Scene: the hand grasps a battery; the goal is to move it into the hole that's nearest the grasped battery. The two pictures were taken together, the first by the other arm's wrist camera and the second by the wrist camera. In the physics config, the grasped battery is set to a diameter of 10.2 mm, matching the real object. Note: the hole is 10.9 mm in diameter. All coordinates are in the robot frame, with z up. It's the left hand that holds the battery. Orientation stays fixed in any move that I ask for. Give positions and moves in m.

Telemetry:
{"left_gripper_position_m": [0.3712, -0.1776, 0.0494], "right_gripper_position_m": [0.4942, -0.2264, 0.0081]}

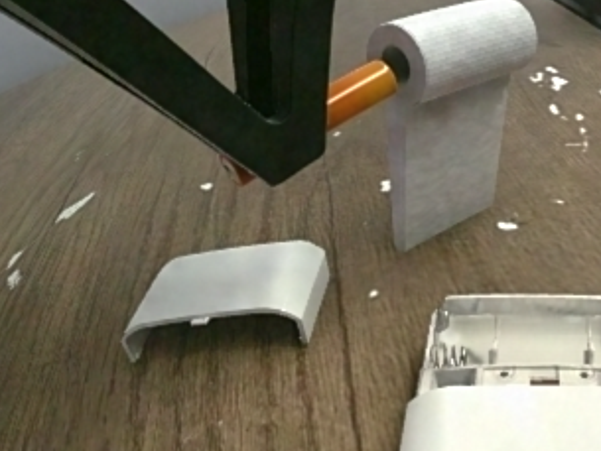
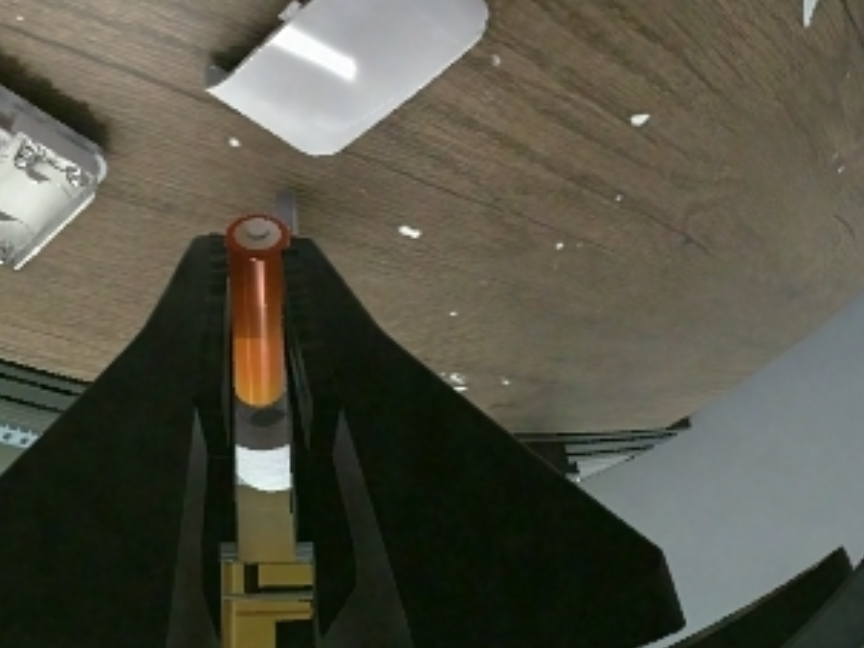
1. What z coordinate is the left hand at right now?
0.0494
